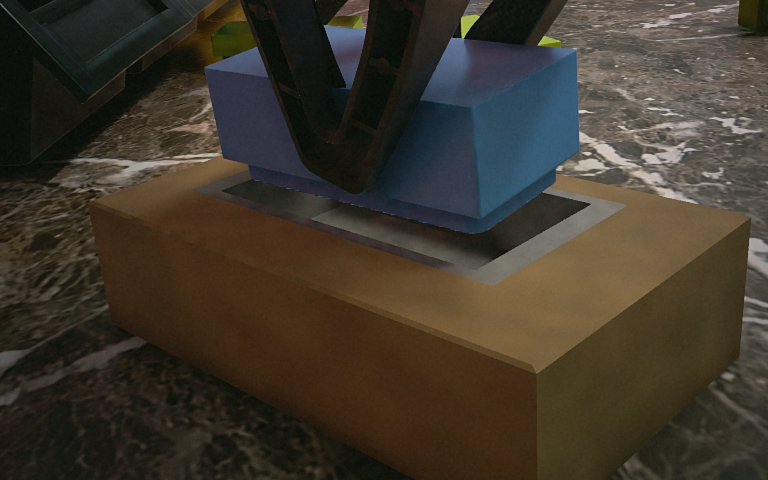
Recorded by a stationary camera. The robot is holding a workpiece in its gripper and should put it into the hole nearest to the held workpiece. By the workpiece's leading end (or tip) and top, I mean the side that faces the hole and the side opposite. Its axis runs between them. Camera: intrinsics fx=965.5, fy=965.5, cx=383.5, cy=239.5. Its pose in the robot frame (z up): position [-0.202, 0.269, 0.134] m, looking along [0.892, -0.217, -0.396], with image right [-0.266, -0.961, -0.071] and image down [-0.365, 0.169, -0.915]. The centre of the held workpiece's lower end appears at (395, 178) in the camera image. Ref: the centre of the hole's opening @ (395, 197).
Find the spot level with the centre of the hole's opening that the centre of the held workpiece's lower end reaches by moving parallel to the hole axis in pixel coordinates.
(396, 196)

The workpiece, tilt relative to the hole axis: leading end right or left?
Right

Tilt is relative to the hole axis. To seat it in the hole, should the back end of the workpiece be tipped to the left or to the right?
right

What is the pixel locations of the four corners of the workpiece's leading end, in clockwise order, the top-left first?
(243, 178), (332, 134), (563, 178), (479, 237)

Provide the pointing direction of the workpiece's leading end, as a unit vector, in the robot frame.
[0.04, -0.06, -1.00]

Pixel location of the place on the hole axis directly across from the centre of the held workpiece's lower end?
(394, 179)

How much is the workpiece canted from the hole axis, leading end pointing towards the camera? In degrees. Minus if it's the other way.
-3

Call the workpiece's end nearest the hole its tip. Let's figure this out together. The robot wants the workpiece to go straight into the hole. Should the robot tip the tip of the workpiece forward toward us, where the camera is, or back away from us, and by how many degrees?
Forward toward us, 3 degrees.

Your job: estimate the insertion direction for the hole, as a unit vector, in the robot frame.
[0.00, 0.00, -1.00]

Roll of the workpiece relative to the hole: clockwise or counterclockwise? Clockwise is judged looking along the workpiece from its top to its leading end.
Counterclockwise

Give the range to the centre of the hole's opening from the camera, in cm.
18.7 cm

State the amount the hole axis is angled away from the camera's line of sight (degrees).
69 degrees
